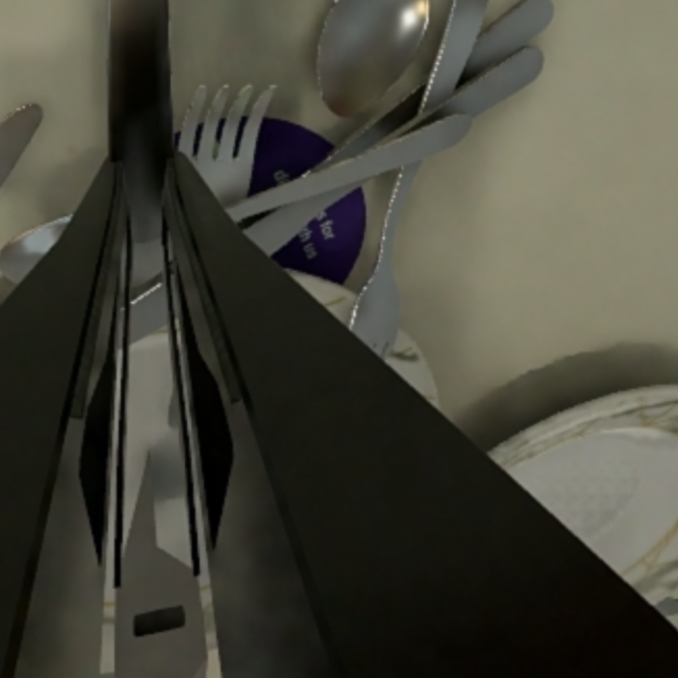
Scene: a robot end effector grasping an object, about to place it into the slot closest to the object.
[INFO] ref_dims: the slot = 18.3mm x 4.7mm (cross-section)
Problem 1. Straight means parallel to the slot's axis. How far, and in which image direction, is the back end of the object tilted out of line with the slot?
2° to the left
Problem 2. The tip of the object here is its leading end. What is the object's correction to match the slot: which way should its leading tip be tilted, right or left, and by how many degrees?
Left, 2 degrees
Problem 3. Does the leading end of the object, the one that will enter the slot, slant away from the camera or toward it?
away
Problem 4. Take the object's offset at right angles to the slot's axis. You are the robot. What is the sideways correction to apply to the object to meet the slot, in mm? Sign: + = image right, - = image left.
+6.1 mm
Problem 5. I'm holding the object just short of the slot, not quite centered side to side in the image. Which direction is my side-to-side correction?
Rightward.
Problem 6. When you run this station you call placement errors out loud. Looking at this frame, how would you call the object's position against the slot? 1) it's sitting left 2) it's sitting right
1
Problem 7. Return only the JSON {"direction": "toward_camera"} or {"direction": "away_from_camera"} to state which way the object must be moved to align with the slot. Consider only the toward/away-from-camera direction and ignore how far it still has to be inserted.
{"direction": "toward_camera"}
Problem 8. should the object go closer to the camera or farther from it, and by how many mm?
closer to the camera, 5.5 mm
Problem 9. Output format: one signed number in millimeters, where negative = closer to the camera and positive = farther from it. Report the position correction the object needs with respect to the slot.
-5.5
